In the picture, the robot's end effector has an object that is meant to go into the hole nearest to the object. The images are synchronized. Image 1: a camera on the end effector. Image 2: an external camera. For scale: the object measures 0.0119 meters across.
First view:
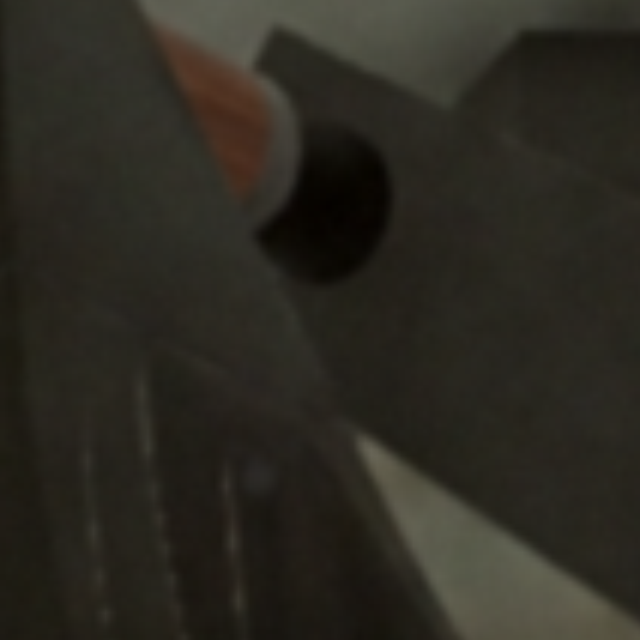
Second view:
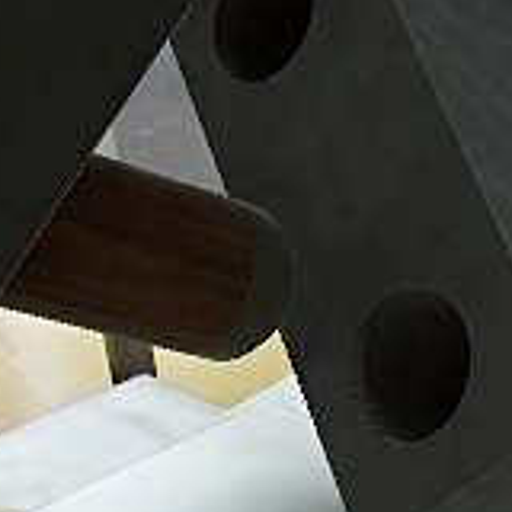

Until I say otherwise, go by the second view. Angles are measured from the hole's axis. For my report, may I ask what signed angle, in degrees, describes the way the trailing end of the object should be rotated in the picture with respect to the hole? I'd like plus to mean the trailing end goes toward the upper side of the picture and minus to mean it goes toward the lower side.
-2°
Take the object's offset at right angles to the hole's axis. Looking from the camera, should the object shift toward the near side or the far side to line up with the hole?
Near side
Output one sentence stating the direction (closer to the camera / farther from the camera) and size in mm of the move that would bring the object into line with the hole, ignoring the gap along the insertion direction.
Move it 2.6 mm closer to the camera.
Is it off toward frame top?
Yes
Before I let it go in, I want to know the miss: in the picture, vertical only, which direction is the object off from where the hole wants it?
Up
